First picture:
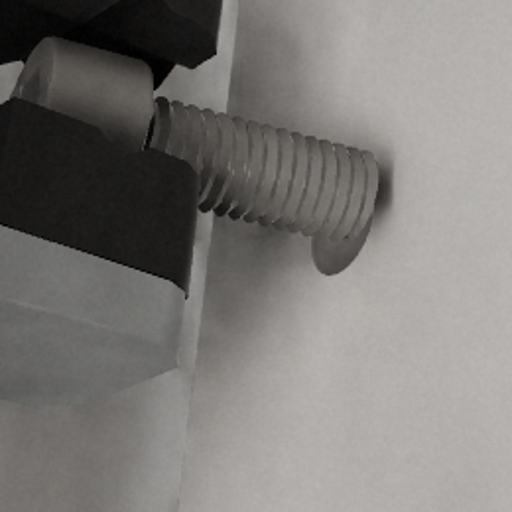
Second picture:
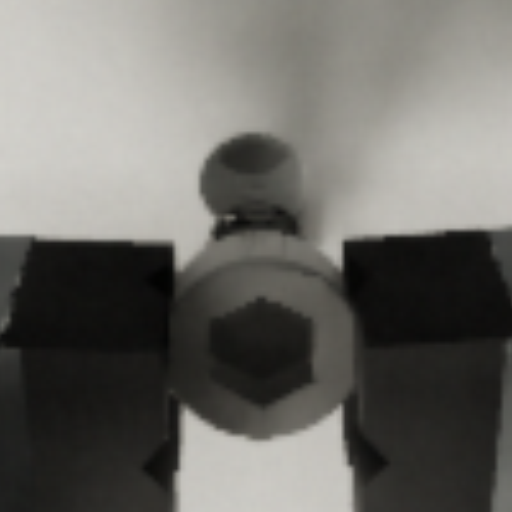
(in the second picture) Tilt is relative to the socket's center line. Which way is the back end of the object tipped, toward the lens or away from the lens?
Toward the lens
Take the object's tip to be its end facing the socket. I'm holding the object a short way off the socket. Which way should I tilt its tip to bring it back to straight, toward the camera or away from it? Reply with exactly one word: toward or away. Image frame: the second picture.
toward
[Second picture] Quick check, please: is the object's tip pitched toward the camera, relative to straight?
No
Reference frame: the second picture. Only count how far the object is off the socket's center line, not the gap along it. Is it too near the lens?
No
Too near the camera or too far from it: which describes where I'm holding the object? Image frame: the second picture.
Too far from it.
